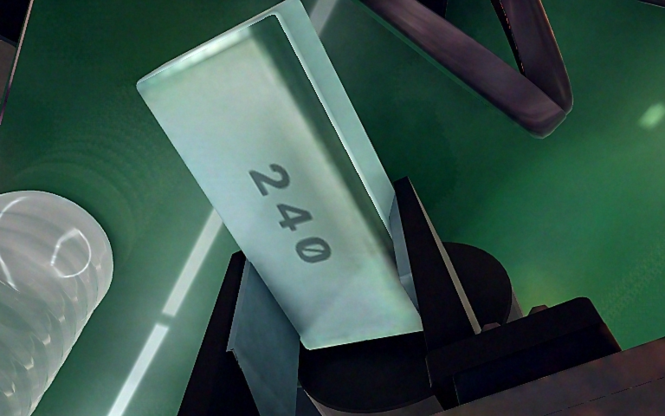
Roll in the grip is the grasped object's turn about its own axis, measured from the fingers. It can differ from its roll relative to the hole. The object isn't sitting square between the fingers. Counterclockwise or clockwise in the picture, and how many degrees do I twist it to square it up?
Counterclockwise, 15°

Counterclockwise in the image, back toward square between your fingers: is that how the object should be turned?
Yes

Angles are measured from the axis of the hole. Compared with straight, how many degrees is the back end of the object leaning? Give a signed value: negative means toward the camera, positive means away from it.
+2°

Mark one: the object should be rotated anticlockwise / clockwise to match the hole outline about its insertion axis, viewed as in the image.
anticlockwise

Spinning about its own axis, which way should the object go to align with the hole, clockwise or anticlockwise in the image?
It should go anticlockwise.

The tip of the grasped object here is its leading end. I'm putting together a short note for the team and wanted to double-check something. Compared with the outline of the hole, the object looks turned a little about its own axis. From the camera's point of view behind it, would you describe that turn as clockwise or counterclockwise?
Clockwise

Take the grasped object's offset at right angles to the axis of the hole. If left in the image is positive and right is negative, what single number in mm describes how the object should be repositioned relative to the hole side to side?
-6.8 mm

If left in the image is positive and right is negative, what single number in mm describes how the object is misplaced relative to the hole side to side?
+6.8 mm

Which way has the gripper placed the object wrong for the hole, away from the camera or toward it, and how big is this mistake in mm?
Toward the camera, 9.2 mm.

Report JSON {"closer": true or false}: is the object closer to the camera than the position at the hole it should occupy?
{"closer": true}
